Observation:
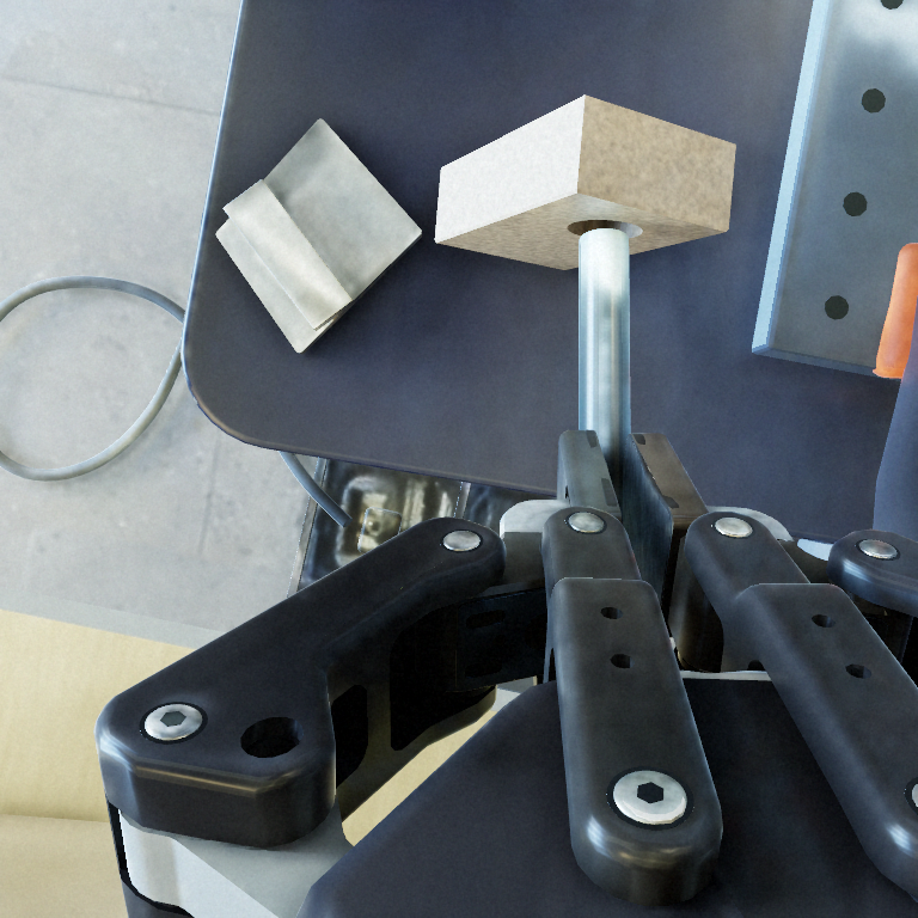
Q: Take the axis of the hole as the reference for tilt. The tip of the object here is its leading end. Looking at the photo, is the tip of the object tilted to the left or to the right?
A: To the left.
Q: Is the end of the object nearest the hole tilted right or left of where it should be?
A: left
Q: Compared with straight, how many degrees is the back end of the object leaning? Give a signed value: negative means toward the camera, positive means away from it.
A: -10.3°
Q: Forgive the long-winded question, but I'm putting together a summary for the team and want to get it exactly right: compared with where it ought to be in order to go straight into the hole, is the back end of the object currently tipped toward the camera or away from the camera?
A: Toward
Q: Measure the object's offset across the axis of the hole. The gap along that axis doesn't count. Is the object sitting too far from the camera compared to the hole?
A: No
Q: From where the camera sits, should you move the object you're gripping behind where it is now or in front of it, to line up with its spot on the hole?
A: Behind
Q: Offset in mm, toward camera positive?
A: 5.3 mm
